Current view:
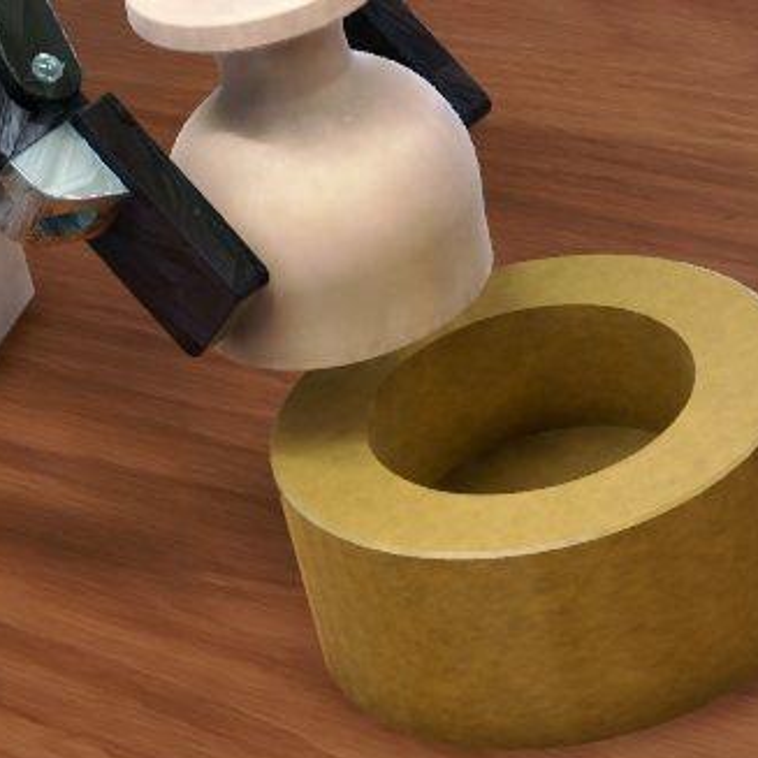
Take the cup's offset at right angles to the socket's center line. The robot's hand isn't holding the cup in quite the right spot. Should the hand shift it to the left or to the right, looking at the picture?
It should shift it to the right.

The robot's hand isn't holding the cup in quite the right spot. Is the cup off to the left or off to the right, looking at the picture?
It's off to the left.

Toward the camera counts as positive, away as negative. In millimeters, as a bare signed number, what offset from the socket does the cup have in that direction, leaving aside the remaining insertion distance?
-15.3

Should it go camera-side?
Yes.

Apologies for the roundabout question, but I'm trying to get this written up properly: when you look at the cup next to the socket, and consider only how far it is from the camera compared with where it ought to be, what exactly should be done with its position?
Move it closer to the camera
